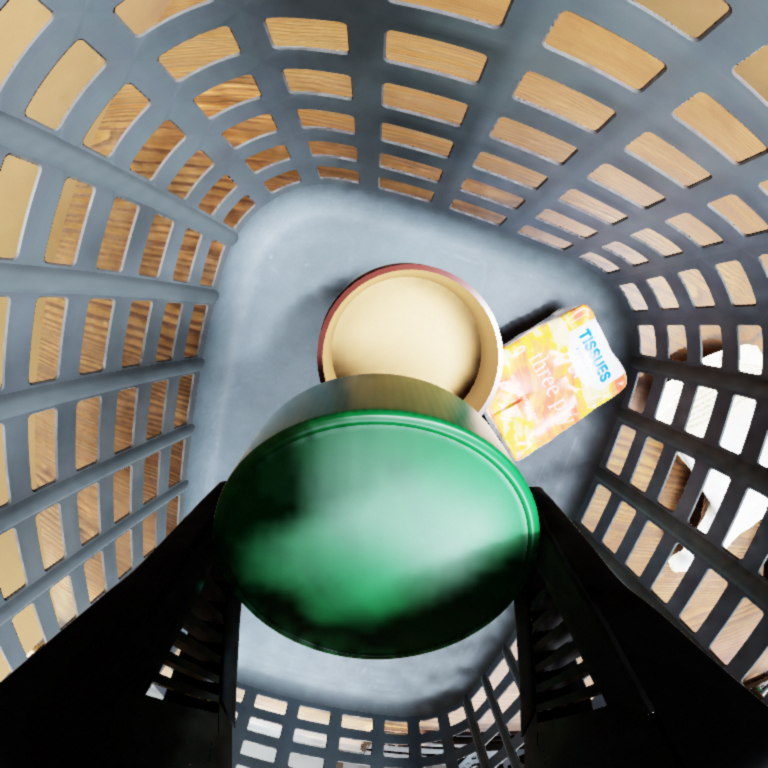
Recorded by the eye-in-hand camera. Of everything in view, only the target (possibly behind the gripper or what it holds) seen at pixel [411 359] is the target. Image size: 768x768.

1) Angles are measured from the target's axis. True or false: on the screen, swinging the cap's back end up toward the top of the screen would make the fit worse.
False
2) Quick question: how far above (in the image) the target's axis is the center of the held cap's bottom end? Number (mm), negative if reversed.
-32.8
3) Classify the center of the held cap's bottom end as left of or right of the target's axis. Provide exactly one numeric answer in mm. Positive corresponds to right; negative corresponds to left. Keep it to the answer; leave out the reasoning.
-10.6
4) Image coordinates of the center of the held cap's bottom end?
(376, 506)
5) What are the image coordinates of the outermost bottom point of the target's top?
(410, 450)
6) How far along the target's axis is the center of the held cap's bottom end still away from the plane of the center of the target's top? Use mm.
Hard to tell from nearly end-on: probably 28 to 41 mm. A side view would settle it.
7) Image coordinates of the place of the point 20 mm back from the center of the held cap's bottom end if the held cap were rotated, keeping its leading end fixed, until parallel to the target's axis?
(375, 552)
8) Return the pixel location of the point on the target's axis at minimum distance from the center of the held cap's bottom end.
(422, 375)
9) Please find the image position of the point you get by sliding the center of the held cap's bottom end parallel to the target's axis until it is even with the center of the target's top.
(378, 459)
